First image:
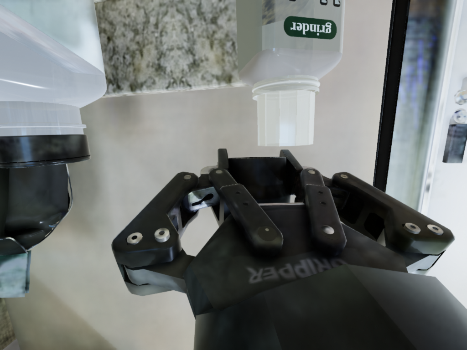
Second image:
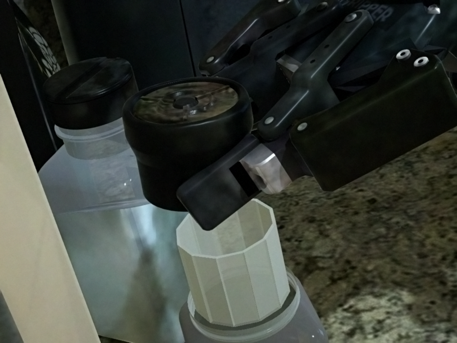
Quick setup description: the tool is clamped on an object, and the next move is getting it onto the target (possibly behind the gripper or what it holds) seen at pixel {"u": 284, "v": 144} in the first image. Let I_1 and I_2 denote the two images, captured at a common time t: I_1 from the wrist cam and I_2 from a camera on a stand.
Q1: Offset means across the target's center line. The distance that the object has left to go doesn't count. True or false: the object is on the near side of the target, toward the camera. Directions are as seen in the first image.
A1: True
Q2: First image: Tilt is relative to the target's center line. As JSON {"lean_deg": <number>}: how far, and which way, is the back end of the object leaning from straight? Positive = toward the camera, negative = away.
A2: {"lean_deg": 5.7}
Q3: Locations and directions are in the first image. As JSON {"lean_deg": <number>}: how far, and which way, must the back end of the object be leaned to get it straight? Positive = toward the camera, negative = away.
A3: {"lean_deg": -5.7}
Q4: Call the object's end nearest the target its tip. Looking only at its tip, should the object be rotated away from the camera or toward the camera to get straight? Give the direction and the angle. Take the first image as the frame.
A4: Toward the camera, 5.7°
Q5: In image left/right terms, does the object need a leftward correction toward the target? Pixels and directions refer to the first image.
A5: No
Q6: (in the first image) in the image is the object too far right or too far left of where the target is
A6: too far left
